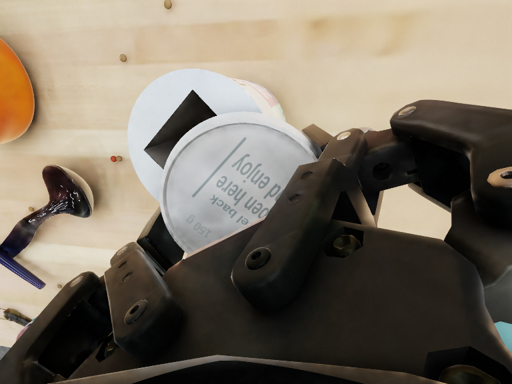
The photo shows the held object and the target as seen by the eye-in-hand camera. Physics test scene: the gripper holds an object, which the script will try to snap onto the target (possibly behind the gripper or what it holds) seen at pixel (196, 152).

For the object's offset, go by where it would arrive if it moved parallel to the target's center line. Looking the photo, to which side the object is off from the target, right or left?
Right
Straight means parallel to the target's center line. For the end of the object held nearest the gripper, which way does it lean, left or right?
right
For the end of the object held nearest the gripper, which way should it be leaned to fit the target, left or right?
left
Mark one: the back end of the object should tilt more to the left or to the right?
left
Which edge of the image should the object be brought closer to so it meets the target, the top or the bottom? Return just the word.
top
